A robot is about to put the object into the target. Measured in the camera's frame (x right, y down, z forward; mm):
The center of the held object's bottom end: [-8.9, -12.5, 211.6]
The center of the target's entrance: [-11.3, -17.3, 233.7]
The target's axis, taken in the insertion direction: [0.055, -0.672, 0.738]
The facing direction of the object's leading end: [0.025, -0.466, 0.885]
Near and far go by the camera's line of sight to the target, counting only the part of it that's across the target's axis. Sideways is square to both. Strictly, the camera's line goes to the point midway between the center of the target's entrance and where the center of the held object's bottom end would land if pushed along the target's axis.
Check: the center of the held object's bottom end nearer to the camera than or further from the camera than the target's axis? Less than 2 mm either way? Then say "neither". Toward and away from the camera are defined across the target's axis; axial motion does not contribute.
nearer

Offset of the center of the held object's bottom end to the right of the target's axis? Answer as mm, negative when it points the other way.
2

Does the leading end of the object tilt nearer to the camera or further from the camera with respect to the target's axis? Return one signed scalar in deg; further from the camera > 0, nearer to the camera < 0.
14.6
